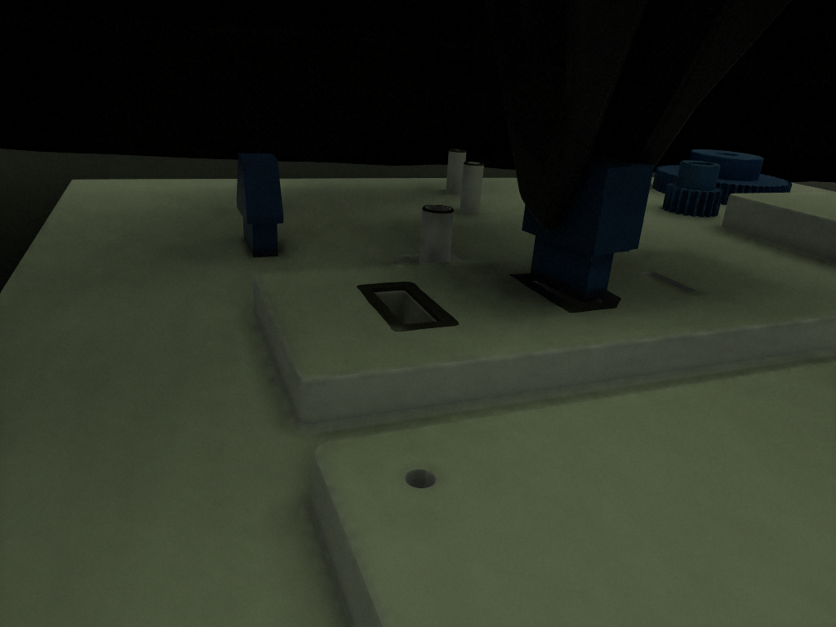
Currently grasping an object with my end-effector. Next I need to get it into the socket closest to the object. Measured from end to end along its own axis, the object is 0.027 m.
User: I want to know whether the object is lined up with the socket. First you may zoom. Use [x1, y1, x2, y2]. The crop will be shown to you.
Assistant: [480, 150, 700, 370]
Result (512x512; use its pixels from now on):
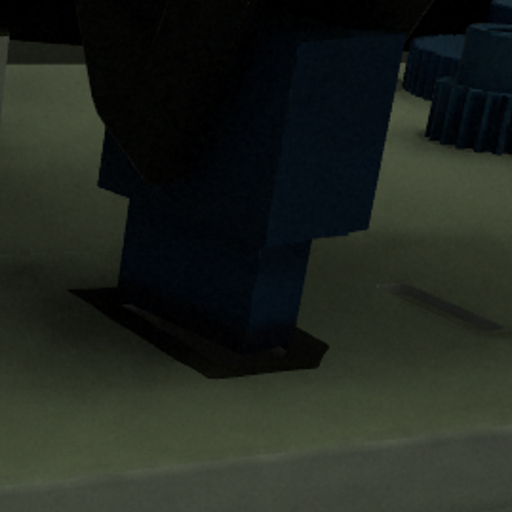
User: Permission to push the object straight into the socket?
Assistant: Yes. It's lined up and straight, so push it straight in.
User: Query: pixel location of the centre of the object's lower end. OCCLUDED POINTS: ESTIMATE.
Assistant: (209, 318)
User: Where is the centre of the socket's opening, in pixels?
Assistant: (207, 324)
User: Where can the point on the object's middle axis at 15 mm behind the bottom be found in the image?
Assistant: (233, 156)
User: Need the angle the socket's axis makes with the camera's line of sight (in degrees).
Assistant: 72
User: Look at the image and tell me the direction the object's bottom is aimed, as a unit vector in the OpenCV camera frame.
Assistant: [-0.05, 0.93, 0.37]
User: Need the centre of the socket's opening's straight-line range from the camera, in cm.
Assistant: 13.6 cm
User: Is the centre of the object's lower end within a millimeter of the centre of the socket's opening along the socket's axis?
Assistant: yes
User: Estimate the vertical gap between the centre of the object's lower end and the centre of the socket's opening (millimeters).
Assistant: 0
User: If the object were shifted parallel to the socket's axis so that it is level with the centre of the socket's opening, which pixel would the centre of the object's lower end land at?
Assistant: (208, 323)
